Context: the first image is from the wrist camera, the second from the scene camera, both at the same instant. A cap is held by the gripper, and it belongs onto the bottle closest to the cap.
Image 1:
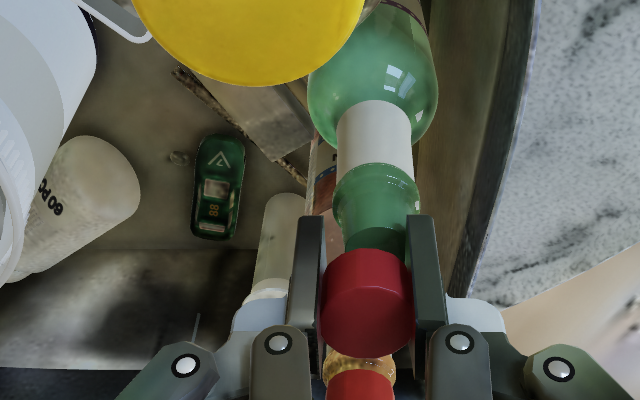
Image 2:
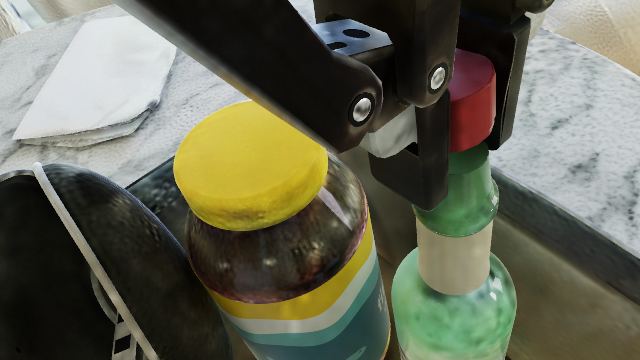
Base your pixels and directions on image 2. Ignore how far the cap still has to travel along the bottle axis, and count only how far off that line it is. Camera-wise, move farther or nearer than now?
Farther
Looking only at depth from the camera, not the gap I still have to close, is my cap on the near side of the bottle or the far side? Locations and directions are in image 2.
It's on the near side.
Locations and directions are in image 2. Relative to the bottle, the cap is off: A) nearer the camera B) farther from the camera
A
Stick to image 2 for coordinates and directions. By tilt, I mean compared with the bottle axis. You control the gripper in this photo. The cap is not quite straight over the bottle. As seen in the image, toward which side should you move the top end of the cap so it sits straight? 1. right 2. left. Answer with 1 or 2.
1
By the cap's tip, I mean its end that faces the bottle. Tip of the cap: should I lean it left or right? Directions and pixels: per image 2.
Left.
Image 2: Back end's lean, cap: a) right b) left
b
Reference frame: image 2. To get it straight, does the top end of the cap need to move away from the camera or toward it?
Toward
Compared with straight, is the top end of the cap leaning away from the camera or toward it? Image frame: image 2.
Away
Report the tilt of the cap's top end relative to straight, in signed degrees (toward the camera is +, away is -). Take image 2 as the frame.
-4°
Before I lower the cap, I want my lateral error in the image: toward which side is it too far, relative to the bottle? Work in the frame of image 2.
The left.
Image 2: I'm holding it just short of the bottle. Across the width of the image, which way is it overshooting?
To the left.
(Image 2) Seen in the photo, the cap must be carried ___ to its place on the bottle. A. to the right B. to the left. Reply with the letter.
A
